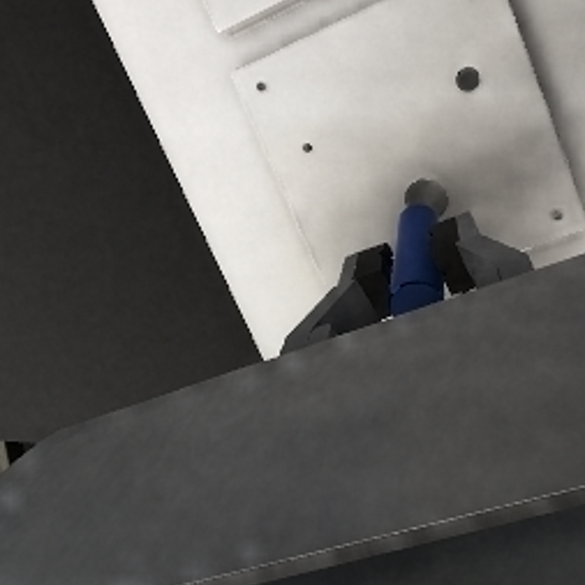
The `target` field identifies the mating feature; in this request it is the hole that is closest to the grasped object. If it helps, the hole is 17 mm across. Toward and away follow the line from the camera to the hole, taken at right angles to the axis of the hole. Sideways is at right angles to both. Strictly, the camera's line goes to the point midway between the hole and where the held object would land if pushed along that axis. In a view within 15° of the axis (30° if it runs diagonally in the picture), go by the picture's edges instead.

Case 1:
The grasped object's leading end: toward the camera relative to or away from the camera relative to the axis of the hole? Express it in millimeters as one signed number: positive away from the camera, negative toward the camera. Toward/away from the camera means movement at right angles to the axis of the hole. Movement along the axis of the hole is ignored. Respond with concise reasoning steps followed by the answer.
Leading end at [418, 222], hole at [426, 200]
Gap along the axis ≈ 2.7 mm
Pushed straight in, it lands at [419, 220]
Its miss has a component of 20.9 px away from the camera
Scale that way ≈ 2.41 px/mm
Offset = 20.9 / 2.41 = 8.7 mm
Answer: 8.7
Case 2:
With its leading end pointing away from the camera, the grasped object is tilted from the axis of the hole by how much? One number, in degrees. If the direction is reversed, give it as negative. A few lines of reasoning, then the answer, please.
Leading end at [418, 222]
30 mm back along its center line: [417, 266]
If it were straight, that would be at [407, 247]
The difference has a component of 14.1 px away from the camera
At about 2.94 px/mm, that's 14.1 / 2.94 = 4.8 mm
Its tail end leans asin(4.8 / 30) = 9° that way, so its leading end points toward the camera
Answer: -9
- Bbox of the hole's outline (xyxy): [405, 179, 447, 221]
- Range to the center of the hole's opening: 15.4 cm
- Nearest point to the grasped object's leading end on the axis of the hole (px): [425, 201]
